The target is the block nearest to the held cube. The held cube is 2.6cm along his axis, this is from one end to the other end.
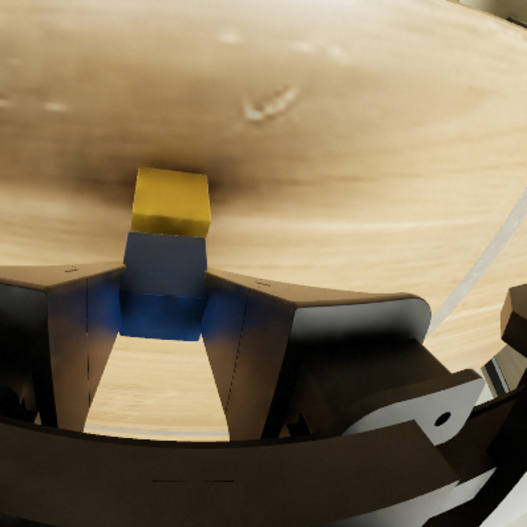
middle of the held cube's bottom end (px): [164, 259]
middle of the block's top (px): [167, 244]
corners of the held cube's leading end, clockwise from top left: [127, 230], [205, 236], [196, 284], [127, 278]
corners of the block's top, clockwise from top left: [131, 212], [212, 221], [197, 271], [126, 263]
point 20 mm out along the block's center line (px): [165, 288]
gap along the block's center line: 8 mm
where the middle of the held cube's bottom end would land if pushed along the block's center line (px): [164, 243]
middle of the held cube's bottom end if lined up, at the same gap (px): [166, 260]
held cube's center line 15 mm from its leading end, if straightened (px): [163, 294]
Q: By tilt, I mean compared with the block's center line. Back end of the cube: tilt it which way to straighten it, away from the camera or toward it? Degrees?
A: Away from the camera, 4°
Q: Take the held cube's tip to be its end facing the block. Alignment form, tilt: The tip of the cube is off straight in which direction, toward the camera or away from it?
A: The tip is off straight by 4° away from the camera.
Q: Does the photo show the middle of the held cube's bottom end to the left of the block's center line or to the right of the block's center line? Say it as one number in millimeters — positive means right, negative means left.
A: -1
